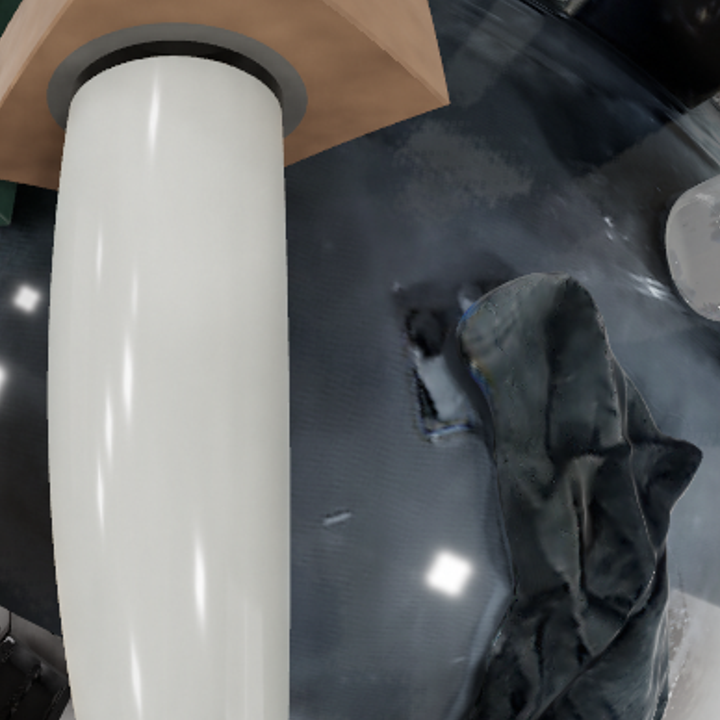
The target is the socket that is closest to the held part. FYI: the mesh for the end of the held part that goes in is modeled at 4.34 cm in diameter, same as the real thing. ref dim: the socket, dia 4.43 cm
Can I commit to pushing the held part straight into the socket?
Yes. It's lined up and straight, so push it straight in.
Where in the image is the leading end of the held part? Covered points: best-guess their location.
(175, 117)
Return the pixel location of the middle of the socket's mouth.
(176, 107)
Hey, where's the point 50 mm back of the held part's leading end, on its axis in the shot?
(168, 358)
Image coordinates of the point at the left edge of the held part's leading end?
(70, 118)
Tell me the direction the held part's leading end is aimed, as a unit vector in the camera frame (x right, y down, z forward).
[-0.01, -1.00, 0.03]
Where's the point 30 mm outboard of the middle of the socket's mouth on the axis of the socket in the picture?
(169, 240)
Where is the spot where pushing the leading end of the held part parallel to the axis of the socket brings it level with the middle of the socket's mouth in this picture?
(175, 108)
